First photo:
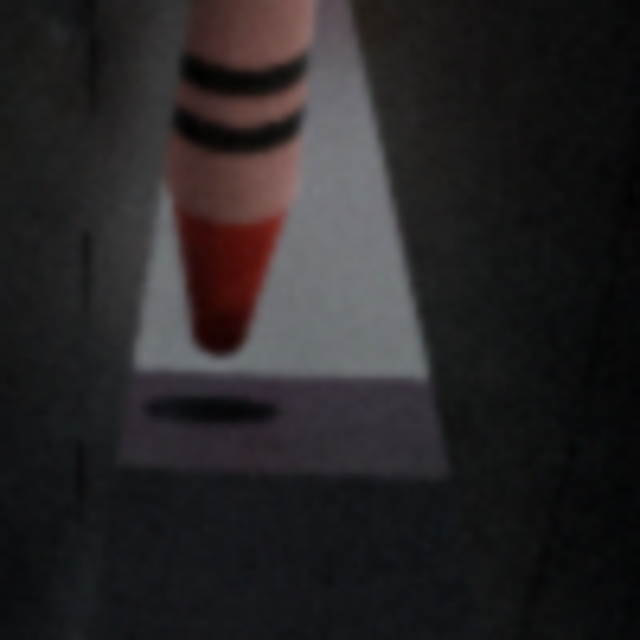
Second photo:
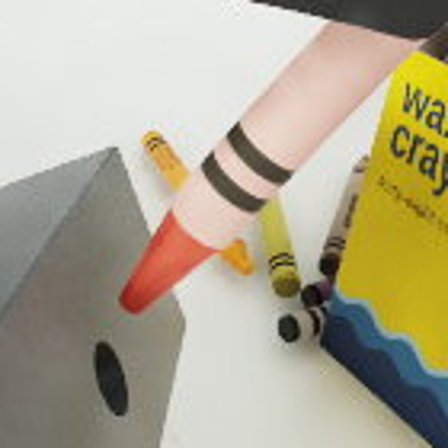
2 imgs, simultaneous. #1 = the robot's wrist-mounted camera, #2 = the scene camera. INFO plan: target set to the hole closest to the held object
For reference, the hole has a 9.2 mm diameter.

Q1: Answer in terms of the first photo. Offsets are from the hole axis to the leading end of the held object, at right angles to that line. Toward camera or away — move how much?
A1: 8.5 mm away from the camera.

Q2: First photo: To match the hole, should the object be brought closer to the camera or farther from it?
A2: Farther

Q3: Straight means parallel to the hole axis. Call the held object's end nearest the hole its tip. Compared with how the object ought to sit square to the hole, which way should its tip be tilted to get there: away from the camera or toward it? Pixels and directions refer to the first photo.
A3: Toward it

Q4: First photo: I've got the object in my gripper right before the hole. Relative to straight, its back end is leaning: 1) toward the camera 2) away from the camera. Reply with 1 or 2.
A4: 1
